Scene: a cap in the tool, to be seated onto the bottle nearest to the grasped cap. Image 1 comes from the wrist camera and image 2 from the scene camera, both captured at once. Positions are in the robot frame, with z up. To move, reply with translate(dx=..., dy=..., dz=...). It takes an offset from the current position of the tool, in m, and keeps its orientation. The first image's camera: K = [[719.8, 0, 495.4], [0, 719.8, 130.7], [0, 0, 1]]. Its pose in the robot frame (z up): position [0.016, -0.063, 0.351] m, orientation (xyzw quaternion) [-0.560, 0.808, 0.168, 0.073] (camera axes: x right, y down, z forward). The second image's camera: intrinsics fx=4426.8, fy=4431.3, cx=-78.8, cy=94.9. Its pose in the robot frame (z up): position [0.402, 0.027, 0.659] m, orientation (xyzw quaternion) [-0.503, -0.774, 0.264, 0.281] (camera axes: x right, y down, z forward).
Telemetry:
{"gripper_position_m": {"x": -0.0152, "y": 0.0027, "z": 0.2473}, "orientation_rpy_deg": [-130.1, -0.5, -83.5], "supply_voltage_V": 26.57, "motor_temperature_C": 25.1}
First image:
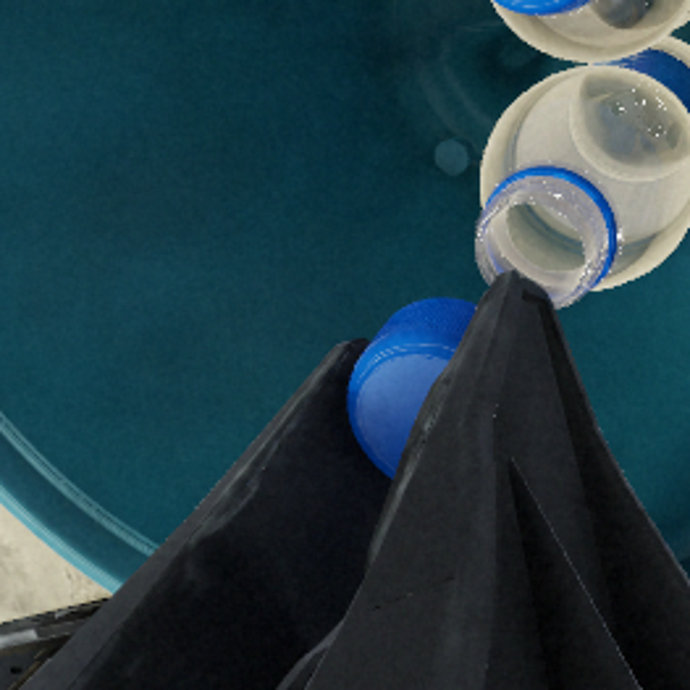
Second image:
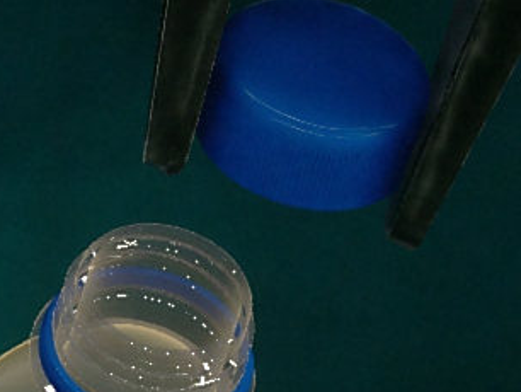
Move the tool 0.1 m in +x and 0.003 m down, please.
translate(dx=0.1000, dy=0.0000, dz=-0.0030)
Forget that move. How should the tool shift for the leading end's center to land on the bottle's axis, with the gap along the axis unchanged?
translate(dx=0.0096, dy=-0.0107, dz=0.0000)
